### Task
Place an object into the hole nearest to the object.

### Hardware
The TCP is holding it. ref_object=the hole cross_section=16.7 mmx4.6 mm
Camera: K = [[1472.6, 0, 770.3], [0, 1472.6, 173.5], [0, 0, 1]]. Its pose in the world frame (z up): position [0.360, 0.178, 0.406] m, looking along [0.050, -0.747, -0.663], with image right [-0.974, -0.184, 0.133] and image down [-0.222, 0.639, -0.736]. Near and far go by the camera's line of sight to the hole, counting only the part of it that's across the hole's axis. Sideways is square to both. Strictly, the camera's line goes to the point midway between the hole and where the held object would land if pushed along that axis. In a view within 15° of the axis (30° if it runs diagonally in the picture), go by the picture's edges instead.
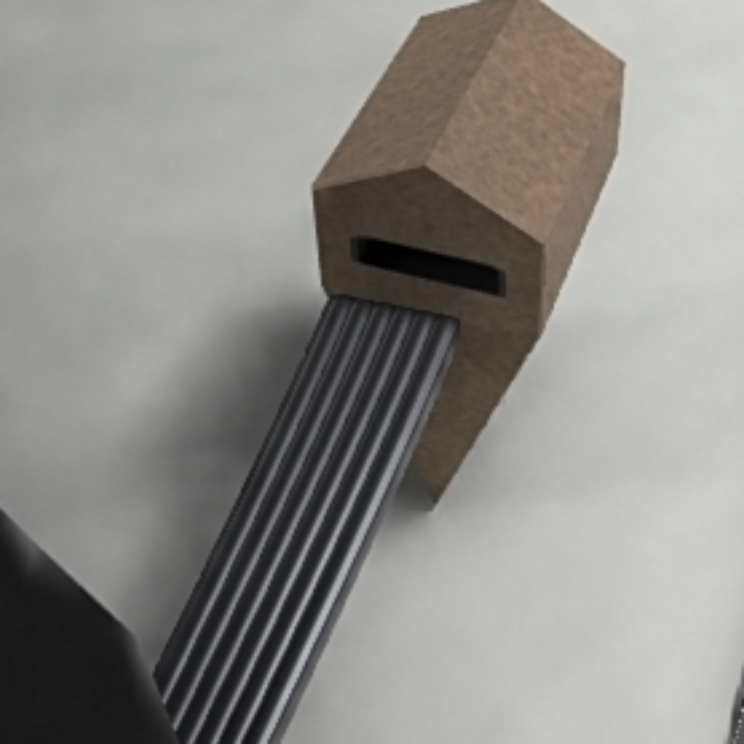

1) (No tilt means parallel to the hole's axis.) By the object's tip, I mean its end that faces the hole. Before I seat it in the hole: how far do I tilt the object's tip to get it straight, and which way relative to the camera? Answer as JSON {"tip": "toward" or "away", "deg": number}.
{"tip": "away", "deg": 3}
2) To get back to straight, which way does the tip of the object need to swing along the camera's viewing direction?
Away from the camera
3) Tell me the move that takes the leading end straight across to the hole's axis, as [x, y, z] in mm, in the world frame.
[-2.1, 0.0, 3.5]
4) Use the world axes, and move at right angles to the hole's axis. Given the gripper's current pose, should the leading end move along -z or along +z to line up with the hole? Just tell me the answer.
+z
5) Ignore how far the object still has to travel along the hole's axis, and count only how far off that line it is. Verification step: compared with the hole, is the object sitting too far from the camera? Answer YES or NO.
YES
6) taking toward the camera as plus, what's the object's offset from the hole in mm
-4.0 mm
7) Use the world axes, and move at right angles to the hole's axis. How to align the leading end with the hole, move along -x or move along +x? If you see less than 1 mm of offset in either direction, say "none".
-x
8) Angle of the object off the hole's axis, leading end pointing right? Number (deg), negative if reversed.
-2
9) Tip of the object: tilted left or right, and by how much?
Left by 2°
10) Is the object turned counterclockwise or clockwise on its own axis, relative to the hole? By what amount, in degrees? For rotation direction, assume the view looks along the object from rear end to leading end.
counterclockwise, 2°
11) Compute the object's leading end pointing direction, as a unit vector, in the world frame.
[0.02, -1.00, 0.07]
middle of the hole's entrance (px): x=428, y=265
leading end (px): x=398, y=306
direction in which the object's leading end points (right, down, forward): [0.17, -0.69, 0.70]
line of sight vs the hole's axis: 50°
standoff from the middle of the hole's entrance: 0.39 cm
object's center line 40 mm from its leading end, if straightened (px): x=237, y=611
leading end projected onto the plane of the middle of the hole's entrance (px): x=411, y=282
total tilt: 4°
